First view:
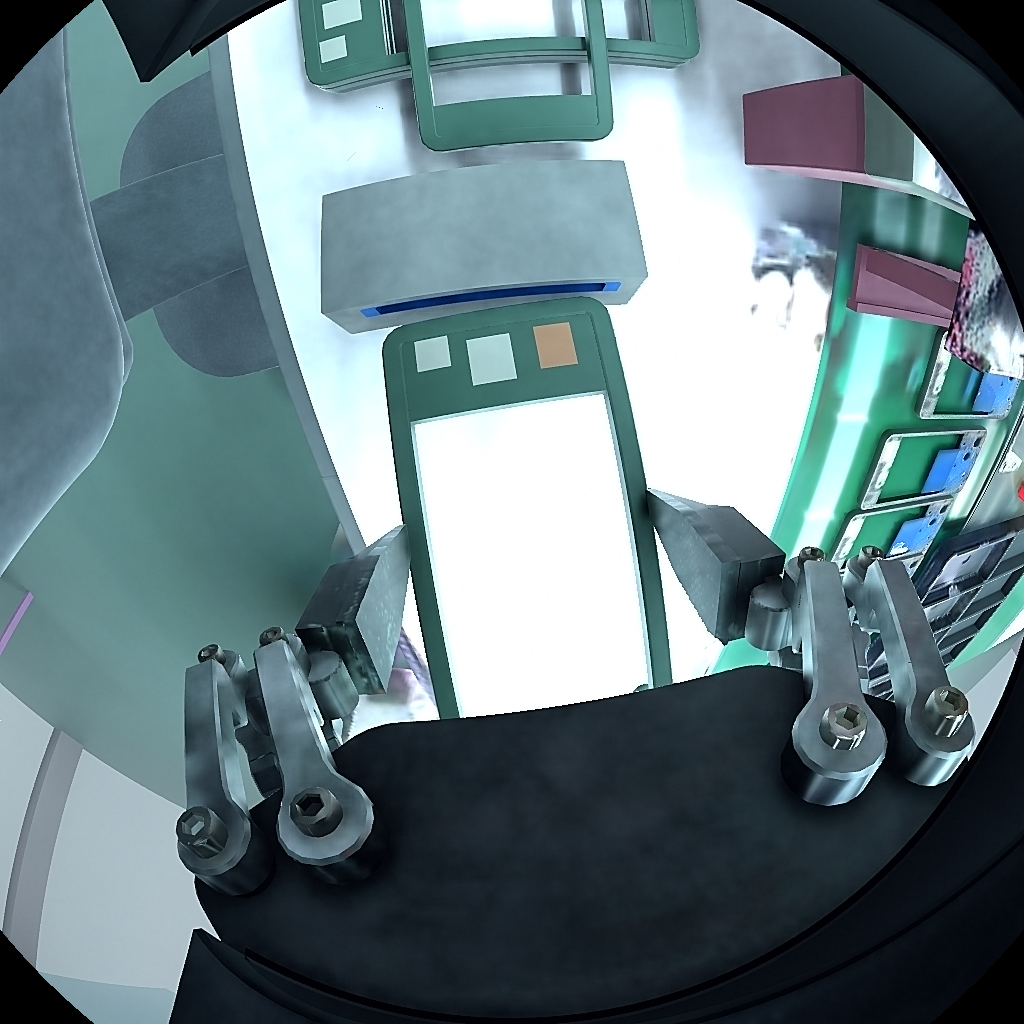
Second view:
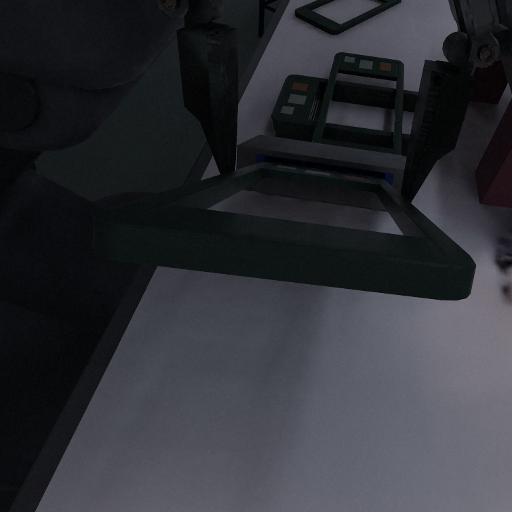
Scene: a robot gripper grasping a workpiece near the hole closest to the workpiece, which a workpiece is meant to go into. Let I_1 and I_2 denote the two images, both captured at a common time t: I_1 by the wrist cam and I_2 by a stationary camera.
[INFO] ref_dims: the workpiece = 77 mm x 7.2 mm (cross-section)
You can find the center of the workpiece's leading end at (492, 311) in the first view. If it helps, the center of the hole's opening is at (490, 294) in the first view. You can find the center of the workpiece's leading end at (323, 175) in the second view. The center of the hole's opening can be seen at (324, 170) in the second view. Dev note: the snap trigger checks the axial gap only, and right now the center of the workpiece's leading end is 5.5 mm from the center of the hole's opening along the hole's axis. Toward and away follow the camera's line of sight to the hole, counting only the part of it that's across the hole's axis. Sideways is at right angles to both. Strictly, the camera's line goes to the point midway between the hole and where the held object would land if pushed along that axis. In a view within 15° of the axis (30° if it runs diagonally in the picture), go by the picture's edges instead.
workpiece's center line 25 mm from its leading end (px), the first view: (504, 378)
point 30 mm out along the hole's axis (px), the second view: (317, 182)
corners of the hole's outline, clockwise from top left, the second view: (264, 155), (385, 173), (383, 185), (263, 167)
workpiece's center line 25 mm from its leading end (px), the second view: (321, 180)
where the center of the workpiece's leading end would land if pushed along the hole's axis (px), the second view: (324, 173)
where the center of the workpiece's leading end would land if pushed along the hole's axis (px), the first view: (491, 296)

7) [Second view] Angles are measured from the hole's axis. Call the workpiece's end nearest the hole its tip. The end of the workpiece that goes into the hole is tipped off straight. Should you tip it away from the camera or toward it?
toward

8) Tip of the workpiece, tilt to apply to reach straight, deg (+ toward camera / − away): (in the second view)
10°

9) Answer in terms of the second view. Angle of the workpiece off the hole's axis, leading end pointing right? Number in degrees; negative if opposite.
0

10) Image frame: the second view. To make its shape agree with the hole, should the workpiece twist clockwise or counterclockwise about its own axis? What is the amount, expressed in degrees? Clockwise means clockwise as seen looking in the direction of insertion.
0 deg

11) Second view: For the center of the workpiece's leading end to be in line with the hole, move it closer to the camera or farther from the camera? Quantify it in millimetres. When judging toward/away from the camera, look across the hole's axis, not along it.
2 mm closer

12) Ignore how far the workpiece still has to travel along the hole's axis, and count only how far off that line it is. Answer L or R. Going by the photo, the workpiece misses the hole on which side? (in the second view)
R
